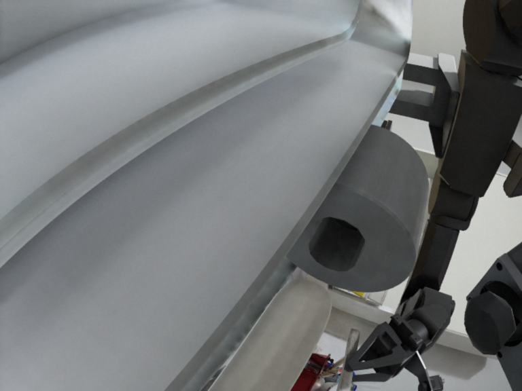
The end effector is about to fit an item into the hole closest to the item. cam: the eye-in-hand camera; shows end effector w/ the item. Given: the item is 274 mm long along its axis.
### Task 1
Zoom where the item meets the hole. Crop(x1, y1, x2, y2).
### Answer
crop(210, 161, 440, 391)
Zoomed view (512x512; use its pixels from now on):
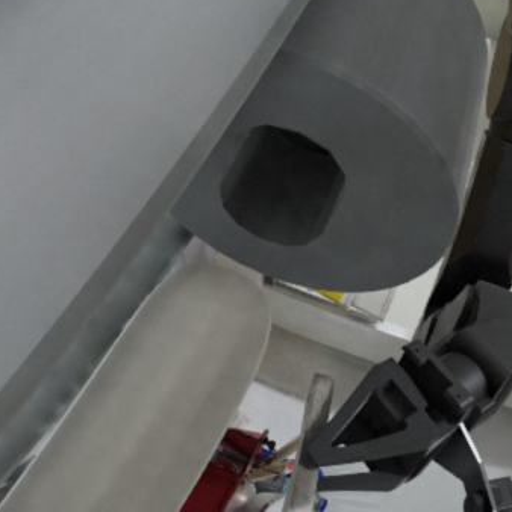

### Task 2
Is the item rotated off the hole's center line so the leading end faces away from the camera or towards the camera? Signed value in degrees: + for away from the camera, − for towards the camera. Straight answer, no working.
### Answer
-3

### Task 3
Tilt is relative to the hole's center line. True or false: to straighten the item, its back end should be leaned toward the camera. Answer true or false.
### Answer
true

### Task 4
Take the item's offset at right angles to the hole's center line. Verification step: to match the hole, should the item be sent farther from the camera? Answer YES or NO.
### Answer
NO

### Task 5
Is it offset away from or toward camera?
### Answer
Away
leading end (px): (229, 288)
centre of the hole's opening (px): (277, 192)
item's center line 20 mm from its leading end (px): (150, 422)
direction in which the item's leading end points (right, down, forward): [0.53, -0.66, 0.54]
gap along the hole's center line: 14.7 mm
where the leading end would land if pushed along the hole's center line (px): (273, 203)
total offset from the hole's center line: 2.8 mm
